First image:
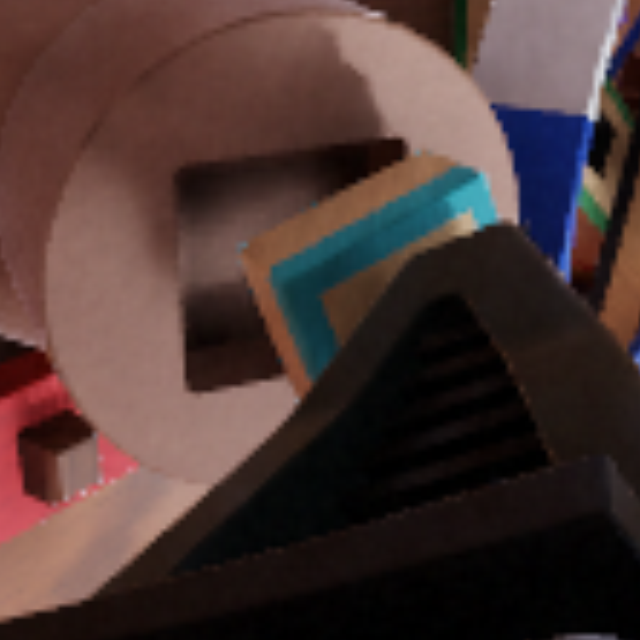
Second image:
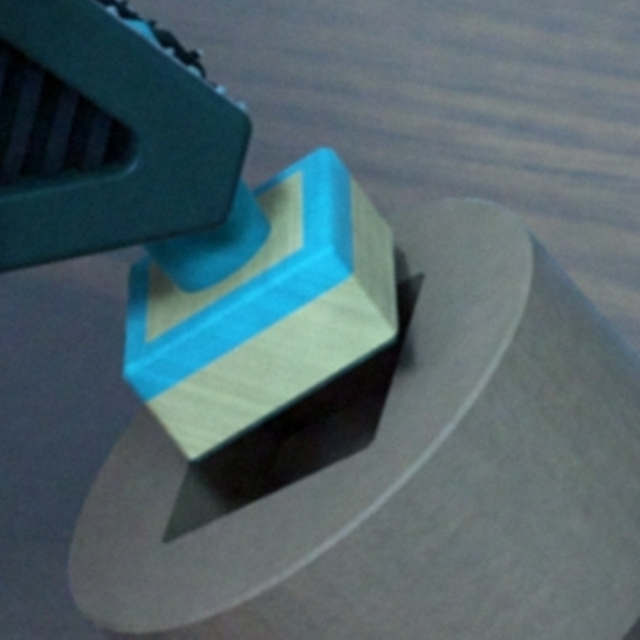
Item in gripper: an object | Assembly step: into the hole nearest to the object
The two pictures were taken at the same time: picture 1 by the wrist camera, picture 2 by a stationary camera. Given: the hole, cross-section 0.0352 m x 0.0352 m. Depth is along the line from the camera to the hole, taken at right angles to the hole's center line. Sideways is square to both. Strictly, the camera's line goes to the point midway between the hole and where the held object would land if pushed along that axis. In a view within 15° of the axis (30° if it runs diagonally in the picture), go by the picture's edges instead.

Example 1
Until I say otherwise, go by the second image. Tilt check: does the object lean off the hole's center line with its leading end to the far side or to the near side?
Near side
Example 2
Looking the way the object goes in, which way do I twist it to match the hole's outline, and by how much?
Clockwise, 18°
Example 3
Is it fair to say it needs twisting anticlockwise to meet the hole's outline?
No
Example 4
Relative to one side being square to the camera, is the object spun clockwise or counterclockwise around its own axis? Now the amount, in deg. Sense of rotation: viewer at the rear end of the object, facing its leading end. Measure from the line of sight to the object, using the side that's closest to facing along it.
15° clockwise
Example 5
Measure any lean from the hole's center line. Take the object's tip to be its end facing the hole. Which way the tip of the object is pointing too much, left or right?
It points too much to the left.
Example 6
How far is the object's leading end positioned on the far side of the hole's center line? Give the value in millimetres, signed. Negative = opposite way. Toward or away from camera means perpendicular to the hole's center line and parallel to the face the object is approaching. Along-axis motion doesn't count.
-5.5
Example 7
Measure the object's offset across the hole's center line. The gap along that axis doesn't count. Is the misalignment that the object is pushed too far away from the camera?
No
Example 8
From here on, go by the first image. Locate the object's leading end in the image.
[366, 289]
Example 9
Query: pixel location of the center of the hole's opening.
[296, 266]
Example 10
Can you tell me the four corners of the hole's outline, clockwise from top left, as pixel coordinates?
[174, 166], [408, 135], [403, 351], [186, 396]
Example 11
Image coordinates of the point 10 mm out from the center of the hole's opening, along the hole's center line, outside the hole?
[323, 293]
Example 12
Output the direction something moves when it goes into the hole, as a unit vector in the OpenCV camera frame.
[-0.51, -0.28, 0.81]
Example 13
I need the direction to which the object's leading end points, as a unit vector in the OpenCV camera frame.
[-0.55, -0.20, 0.81]
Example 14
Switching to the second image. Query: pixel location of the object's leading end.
[295, 349]
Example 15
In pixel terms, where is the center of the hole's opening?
[294, 407]
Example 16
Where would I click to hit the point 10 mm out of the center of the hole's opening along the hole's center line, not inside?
[245, 354]
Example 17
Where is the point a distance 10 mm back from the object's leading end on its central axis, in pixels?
[250, 290]
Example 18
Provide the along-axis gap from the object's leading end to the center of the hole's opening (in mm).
8.2
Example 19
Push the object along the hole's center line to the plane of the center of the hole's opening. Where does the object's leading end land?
[335, 393]
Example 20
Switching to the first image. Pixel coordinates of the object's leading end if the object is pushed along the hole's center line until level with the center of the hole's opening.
[342, 267]
